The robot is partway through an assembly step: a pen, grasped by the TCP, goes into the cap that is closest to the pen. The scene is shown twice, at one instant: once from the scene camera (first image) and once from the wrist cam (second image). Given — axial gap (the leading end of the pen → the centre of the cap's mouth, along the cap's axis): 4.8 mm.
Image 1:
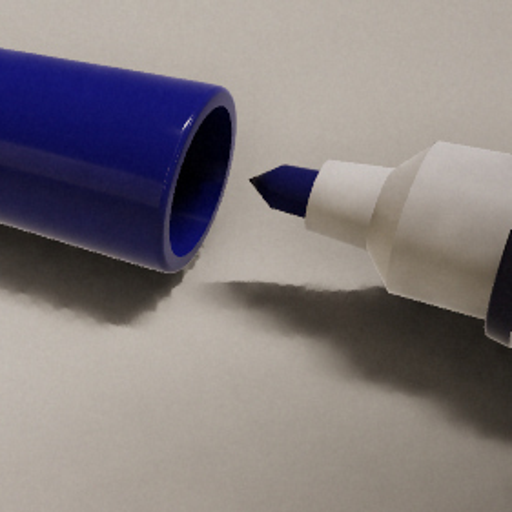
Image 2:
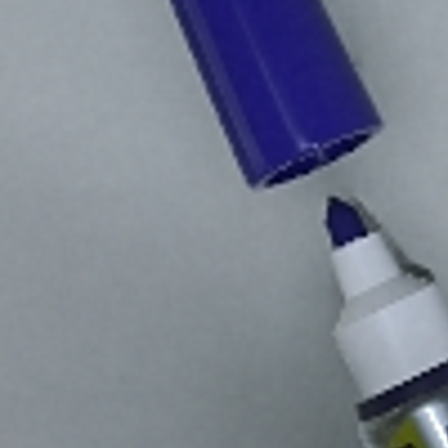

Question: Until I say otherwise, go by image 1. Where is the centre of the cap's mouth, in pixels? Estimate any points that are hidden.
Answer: (201, 182)
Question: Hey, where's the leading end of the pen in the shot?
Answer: (248, 179)
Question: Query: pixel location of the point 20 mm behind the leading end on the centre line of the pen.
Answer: (459, 228)
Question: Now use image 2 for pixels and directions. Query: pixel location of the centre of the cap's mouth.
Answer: (318, 159)
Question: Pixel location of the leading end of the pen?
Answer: (329, 193)
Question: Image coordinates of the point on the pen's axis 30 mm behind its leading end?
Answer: (433, 409)
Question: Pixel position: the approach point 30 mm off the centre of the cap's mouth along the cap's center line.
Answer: (421, 372)
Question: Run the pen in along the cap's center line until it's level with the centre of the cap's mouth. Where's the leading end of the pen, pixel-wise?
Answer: (313, 159)
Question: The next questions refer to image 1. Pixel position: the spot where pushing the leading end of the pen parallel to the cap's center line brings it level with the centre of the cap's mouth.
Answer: (201, 168)
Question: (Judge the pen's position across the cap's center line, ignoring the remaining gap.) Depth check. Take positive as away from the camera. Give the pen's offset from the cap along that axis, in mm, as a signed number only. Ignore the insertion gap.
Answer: -1.0
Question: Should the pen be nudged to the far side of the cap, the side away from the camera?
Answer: Yes
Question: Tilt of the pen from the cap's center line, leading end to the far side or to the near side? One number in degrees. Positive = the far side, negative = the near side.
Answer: 0
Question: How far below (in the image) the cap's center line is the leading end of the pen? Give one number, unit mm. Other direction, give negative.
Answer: -1.3
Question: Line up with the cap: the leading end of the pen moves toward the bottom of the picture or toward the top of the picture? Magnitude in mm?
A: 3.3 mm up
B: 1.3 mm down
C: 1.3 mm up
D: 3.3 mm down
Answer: B
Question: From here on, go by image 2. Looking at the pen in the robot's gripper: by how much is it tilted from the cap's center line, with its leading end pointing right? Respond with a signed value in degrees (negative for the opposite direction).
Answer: 0
